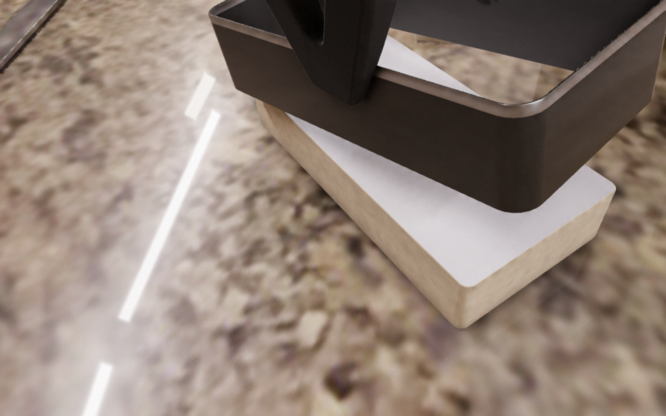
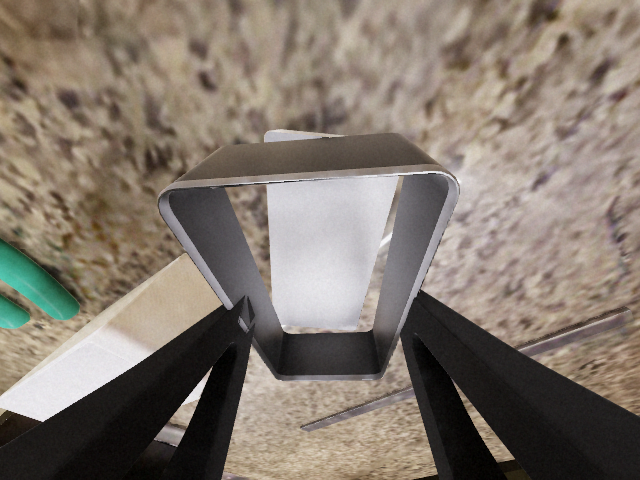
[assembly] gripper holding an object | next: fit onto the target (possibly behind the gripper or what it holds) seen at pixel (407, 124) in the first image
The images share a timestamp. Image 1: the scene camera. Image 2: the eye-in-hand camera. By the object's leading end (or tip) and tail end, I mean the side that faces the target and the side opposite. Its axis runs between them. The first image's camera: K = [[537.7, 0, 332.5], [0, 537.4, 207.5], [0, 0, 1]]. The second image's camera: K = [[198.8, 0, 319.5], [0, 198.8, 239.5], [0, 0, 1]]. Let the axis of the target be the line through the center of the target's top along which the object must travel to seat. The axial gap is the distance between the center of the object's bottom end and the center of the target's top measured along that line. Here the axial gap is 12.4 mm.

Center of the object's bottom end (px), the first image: x=409, y=88
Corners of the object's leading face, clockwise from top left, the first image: x=227, y=86, x=348, y=17, x=663, y=90, x=523, y=222
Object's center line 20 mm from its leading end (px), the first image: x=399, y=15
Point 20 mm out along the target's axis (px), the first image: x=408, y=63
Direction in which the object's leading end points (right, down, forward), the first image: [0.21, 0.74, 0.64]
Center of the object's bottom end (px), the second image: x=321, y=275
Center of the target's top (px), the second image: x=322, y=258
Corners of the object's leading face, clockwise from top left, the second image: x=205, y=146, x=416, y=130, x=373, y=332, x=283, y=334
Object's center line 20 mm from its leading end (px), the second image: x=321, y=322
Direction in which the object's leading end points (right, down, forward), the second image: [0.01, -0.65, 0.76]
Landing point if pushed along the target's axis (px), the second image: x=322, y=258
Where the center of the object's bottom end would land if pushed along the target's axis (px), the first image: x=408, y=124

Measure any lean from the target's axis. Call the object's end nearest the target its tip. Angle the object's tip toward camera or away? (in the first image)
away

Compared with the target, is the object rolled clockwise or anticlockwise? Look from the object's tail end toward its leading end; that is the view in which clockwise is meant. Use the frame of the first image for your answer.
Anticlockwise

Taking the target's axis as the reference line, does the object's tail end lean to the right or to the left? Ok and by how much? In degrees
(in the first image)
Left, 8 deg

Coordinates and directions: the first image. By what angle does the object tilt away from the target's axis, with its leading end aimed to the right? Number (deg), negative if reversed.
8

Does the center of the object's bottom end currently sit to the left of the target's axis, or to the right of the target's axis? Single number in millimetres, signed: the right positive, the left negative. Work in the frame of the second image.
-0.1
